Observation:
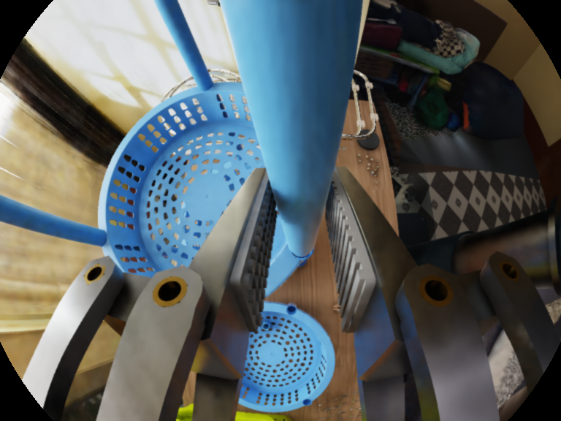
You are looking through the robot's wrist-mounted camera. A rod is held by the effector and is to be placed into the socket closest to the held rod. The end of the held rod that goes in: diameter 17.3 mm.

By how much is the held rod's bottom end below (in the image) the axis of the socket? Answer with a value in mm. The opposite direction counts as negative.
0.4
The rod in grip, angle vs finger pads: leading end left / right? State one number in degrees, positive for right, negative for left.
0.1
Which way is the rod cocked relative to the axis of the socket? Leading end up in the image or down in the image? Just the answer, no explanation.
down
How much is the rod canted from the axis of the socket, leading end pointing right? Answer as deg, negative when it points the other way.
1.0
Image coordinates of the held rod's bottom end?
(301, 247)
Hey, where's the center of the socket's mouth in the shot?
(301, 247)
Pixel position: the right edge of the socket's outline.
(312, 246)
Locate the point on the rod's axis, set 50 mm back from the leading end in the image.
(301, 230)
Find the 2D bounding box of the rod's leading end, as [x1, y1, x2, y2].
[291, 237, 311, 257]
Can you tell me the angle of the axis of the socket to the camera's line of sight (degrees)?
5.2 degrees
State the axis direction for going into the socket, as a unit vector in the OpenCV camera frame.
[0.08, 0.26, 0.96]
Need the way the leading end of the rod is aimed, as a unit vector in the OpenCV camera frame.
[0.09, 0.38, 0.92]
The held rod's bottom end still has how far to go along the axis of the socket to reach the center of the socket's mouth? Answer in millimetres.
Can't tell exactly from nearly end-on: probably 0 to 20 mm. A side view would help.
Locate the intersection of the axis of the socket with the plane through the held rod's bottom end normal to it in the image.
(301, 246)
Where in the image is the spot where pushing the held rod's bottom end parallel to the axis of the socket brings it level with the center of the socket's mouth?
(301, 247)
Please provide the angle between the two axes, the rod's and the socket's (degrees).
7.3 degrees
